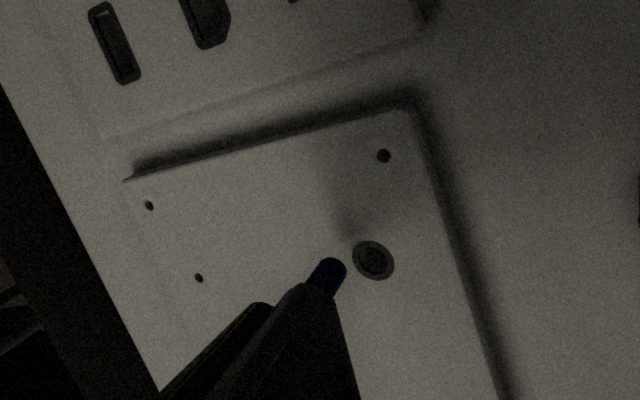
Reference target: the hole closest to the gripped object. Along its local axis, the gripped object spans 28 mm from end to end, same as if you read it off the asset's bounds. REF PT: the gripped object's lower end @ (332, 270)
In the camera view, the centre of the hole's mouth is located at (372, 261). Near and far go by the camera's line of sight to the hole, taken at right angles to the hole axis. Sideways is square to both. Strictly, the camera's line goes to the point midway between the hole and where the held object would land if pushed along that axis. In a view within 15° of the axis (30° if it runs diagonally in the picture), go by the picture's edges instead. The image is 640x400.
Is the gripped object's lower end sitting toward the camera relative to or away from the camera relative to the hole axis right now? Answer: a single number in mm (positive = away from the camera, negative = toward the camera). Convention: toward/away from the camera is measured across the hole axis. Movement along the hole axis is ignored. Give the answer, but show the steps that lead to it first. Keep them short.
Leading end at (332, 270), hole at (372, 261)
Gap along the axis ≈ 9.0 mm
Pushed straight in, it lands at (346, 254)
Its miss has a component of 11.5 px away from the camera
Scale that way ≈ 2.74 px/mm
Offset = 11.5 / 2.74 = 4.2 mm
Answer: 4.2

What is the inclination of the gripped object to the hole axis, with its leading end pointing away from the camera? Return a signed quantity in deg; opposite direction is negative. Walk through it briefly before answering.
Leading end at (332, 270)
10 mm back along its center line: (320, 288)
If it were straight, that would be at (315, 289)
The difference has a component of 3.8 px toward the camera
At about 2.8 px/mm, that's 3.8 / 2.8 = 1.4 mm
Its tail end leans asin(1.4 / 10) = 8° that way, so its leading end points away from the camera
Answer: 8
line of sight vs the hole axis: 39°
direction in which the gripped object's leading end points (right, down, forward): [0.34, -0.36, 0.87]
